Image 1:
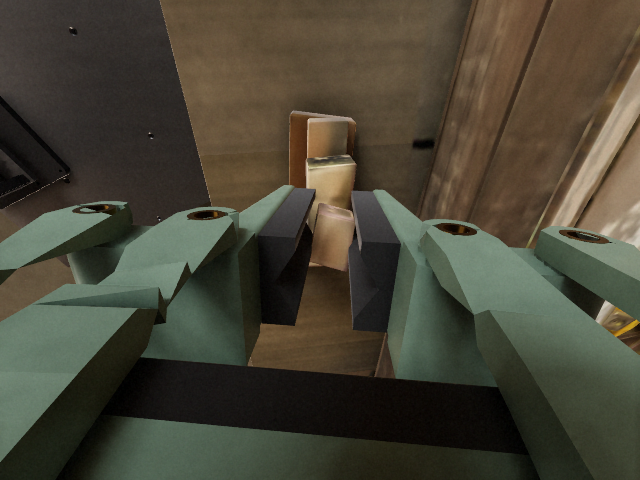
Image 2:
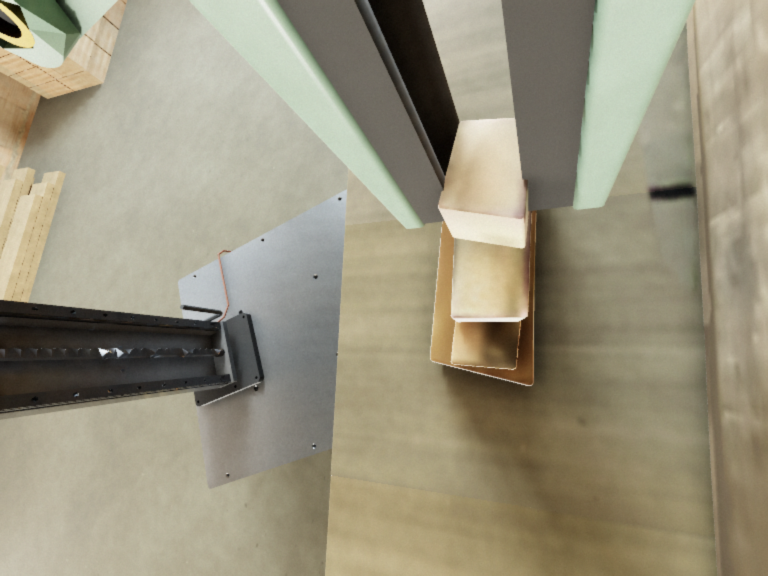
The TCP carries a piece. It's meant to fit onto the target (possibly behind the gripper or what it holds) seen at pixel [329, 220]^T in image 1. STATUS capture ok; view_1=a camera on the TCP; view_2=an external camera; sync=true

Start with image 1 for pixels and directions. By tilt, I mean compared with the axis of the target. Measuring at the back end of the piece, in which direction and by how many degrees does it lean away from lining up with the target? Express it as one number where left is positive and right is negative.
+7°
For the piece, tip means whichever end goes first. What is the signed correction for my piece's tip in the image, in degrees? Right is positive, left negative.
-7°
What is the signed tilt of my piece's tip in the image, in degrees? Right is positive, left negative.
7°
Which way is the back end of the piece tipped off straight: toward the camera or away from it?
The back end is tipped toward the camera.
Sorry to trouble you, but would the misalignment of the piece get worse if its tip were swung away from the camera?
Yes
